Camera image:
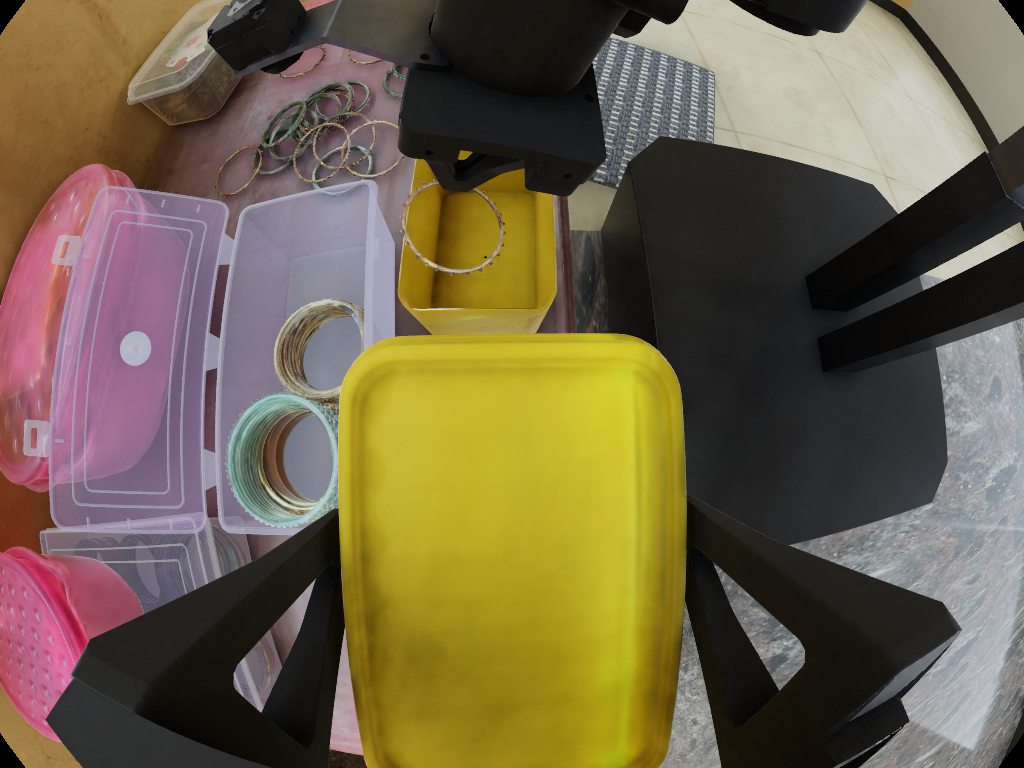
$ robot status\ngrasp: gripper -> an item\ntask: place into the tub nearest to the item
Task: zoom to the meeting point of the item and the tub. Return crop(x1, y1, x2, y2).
crop(270, 10, 660, 400)
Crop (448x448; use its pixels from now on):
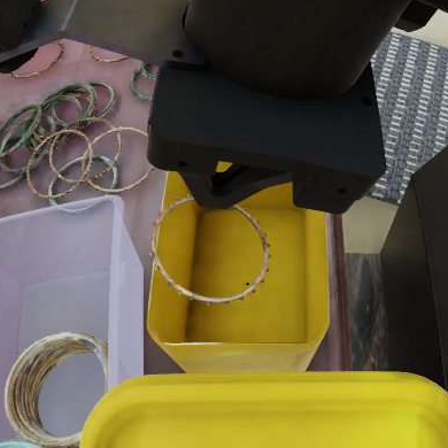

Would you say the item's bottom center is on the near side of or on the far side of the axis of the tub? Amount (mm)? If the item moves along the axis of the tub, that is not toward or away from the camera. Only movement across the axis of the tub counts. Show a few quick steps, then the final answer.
Bottom at [210, 247], tub at [241, 226]
Gap along the axis ≈ 11.3 mm
Pushed straight in, it lands at [213, 259]
Its miss has a component of 28.6 px to the near side
Scale that way ≈ 1.72 px/mm
Offset = 28.6 / 1.72 = 16.6 mm
Final answer: near side, 16.6 mm

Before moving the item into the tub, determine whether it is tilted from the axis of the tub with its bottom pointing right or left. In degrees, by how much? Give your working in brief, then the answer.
Bottom at [210, 247]
10 mm back along its center line: [217, 237]
If it were straight, that would be at [208, 236]
The difference has a component of 8.9 px right
At about 2.3 px/mm, that's 8.9 / 2.3 = 3.9 mm
Its upper end leans asin(3.9 / 10) = 23° that way, so its bottom points left
Final answer: left, 23 degrees

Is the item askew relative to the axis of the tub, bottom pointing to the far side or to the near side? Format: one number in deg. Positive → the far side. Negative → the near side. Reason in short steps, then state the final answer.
Bottom at [210, 247]
10 mm back along its center line: [217, 237]
If it were straight, that would be at [208, 236]
The difference has a component of 2.2 px to the near side
At about 1.88 px/mm, that's 2.2 / 1.88 = 1.2 mm
Its upper end leans asin(1.2 / 10) = 7° that way, so its bottom points to the far side
Final answer: 7

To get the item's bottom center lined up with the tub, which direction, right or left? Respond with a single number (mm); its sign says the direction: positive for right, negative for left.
15.7
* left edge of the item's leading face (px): [148, 248]
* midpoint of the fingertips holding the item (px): [212, 200]
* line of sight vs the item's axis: 32 degrees
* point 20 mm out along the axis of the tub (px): [239, 202]
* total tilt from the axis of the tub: 24 degrees
